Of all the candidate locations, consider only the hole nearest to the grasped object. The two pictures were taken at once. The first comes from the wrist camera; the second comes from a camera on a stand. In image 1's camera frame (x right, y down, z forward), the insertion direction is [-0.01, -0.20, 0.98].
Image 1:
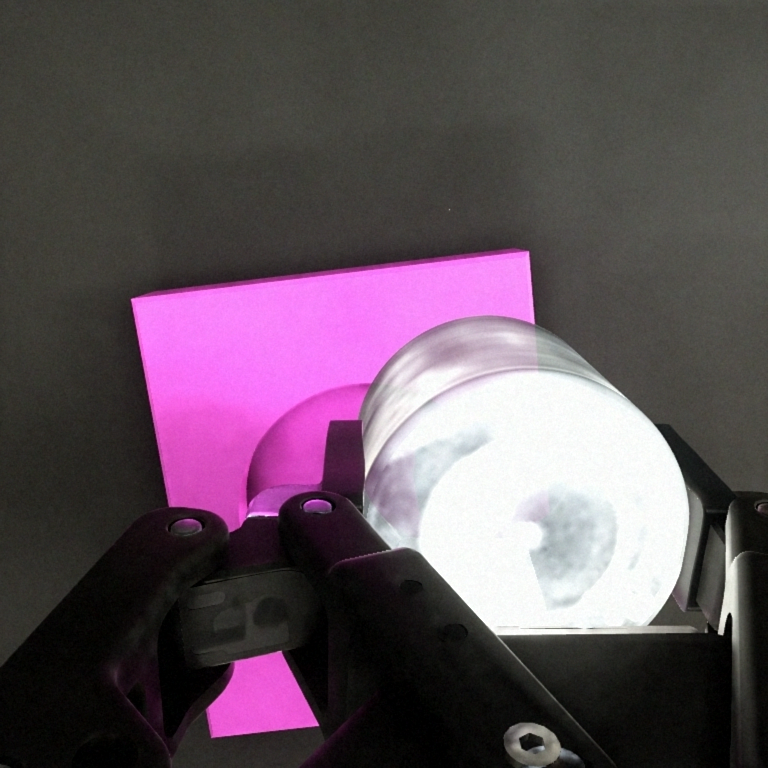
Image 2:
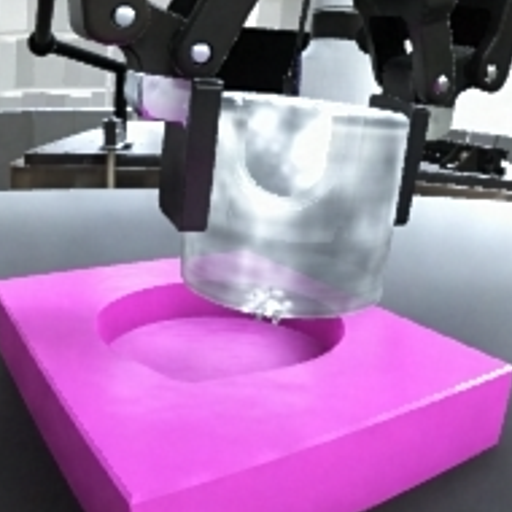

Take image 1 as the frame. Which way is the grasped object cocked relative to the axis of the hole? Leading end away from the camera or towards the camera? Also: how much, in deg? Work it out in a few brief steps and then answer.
Leading end at (475, 448)
50 mm back along its center line: (515, 547)
If it were straight, that would be at (510, 530)
The difference has a component of 17.6 px away from the camera
At about 5.46 px/mm, that's 17.6 / 5.46 = 3.2 mm
Its back end leans asin(3.2 / 50) = 4° that way, so its leading end points towards the camera
Answer: Towards, 4°
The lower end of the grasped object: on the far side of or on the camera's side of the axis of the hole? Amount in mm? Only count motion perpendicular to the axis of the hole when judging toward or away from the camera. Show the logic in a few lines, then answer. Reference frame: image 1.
Image 1: leading end at (475, 448), hole at (361, 517)
Image 2: leading end at (279, 279), hole at (217, 321)
Let g be the gap along the axis, d the offset away from image 1's camera, and s the offset to the right in image 1
s ≈ 29.2 mm
In image 1 it looks -17.0 mm out along the axis: 0.36 g + 0.91 d - 0.19 s = -17.0
In image 2 it looks 12.4 mm out along the axis: 0.93 g - 0.3 d + 0.19 s = 12.4
Solving: g = 2.9 mm, d = -13.7 mm
Answer: Camera's side, 13.7 mm
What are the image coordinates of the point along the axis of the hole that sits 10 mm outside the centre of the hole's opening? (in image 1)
(360, 533)
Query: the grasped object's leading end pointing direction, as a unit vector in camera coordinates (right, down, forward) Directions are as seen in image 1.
[-0.03, -0.26, 0.96]
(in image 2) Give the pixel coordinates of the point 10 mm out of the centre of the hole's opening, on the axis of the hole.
(218, 282)
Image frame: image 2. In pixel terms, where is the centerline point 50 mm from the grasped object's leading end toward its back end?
(300, 102)
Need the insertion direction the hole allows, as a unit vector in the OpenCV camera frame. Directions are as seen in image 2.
[-0.07, 0.95, 0.31]
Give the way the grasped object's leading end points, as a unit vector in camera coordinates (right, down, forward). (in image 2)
[-0.12, 0.93, 0.35]
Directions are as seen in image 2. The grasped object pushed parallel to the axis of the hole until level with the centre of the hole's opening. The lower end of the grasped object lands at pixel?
(279, 289)
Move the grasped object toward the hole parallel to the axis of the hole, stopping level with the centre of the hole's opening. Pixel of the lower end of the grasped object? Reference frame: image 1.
(473, 445)
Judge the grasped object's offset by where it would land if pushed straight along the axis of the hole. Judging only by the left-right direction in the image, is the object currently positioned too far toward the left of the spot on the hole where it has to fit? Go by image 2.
No
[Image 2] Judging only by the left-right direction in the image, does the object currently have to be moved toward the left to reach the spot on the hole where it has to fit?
Yes
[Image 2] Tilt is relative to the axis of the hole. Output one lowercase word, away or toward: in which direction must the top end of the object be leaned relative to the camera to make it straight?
away
